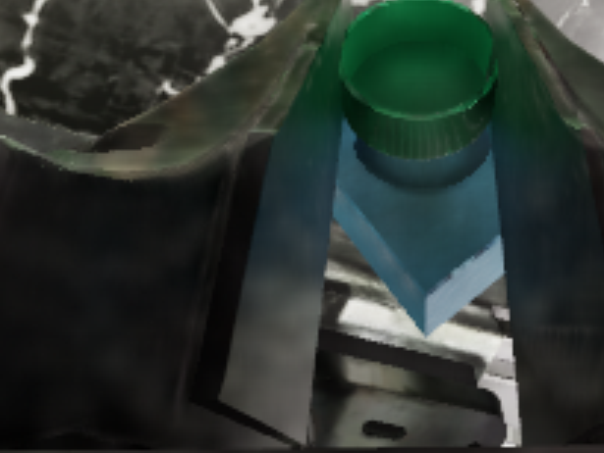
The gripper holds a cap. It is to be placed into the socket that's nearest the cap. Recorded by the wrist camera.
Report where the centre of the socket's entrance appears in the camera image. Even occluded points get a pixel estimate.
[423, 128]
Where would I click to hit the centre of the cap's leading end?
[418, 97]
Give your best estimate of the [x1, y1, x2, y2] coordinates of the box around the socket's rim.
[351, 74, 493, 191]
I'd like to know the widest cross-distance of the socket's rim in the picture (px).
142 px
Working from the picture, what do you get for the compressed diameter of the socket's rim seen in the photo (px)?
115 px
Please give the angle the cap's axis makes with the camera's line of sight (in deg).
38°
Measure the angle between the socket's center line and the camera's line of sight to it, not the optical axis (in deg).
38°
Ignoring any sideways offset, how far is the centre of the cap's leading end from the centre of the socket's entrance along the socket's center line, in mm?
35.0 mm
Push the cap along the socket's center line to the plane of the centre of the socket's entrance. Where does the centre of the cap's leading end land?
[419, 202]
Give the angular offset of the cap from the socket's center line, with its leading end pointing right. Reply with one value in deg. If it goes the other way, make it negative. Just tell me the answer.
-1
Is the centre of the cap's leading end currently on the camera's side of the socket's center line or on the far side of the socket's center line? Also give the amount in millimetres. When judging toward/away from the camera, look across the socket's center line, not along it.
Camera's side, 19.8 mm
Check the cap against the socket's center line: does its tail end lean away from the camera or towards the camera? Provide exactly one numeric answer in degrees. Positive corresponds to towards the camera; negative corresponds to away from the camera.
2
